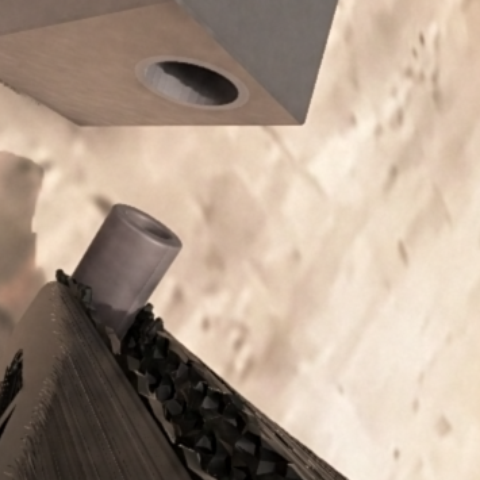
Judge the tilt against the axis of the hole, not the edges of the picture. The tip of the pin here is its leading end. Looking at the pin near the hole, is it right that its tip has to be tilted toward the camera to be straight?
No

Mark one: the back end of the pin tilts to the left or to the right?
left
